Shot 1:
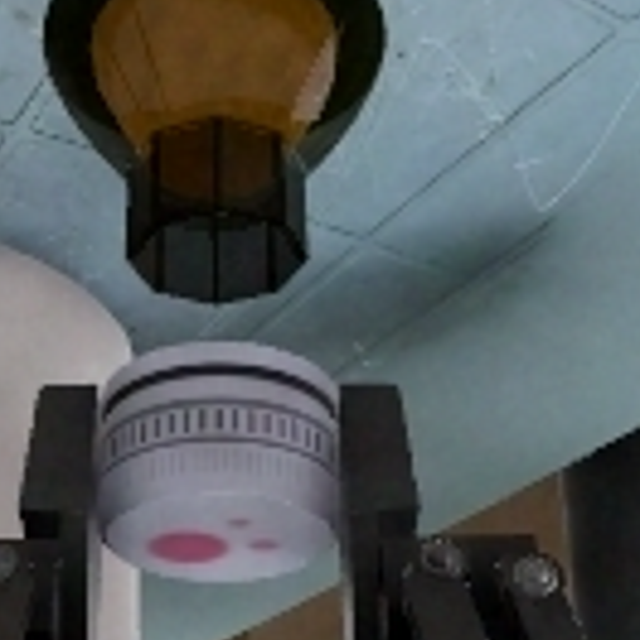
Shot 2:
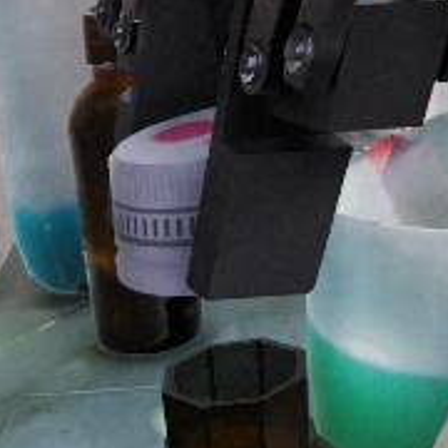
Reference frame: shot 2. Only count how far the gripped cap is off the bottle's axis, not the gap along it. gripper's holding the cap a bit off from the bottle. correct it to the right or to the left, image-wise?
to the right
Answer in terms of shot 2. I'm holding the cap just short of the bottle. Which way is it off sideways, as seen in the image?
Left.
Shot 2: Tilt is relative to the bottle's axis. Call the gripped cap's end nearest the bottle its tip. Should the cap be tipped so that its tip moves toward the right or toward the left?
Its tip should move toward the right.
